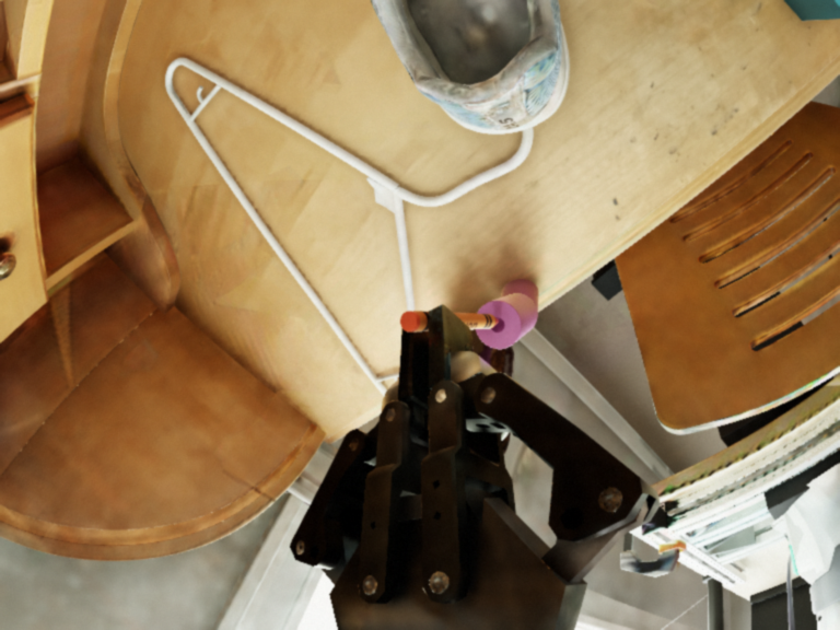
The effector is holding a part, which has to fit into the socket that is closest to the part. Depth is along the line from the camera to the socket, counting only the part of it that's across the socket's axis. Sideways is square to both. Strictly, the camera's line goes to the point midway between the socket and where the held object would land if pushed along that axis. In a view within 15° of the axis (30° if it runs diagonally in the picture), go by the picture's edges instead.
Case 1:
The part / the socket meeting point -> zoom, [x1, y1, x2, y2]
[440, 280, 550, 390]
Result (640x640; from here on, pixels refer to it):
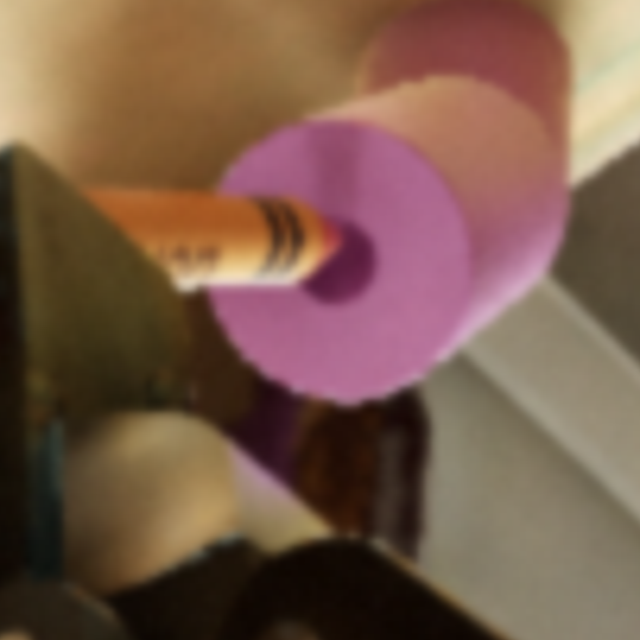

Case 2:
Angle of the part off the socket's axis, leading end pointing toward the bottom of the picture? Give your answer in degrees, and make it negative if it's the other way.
9.7
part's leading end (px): [326, 239]
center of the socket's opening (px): [334, 261]
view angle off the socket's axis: 20.0°
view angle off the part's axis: 21.5°
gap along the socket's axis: 2 mm
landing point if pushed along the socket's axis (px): [333, 235]
